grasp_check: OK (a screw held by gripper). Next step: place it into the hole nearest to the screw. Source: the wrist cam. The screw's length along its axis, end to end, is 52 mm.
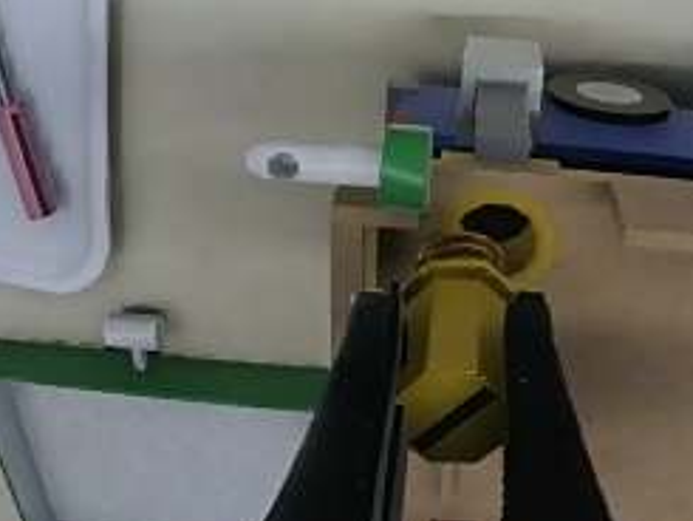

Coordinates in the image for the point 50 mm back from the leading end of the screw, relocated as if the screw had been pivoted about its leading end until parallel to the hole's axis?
(450, 412)
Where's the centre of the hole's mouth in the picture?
(494, 244)
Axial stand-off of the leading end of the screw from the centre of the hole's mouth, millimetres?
15 mm
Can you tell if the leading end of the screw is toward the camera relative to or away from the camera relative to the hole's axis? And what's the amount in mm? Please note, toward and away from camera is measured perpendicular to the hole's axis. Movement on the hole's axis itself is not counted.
toward, 4 mm
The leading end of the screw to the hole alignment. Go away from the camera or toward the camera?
away
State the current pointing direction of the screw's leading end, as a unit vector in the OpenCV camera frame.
[0.05, -0.47, 0.88]
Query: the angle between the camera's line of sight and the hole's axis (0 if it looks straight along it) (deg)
28 degrees
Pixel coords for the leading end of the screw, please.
(461, 259)
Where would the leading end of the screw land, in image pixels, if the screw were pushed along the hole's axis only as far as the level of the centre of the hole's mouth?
(463, 228)
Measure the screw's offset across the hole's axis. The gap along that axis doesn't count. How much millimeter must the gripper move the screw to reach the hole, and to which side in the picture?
7 mm to the right
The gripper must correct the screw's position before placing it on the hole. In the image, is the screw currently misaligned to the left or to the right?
To the left
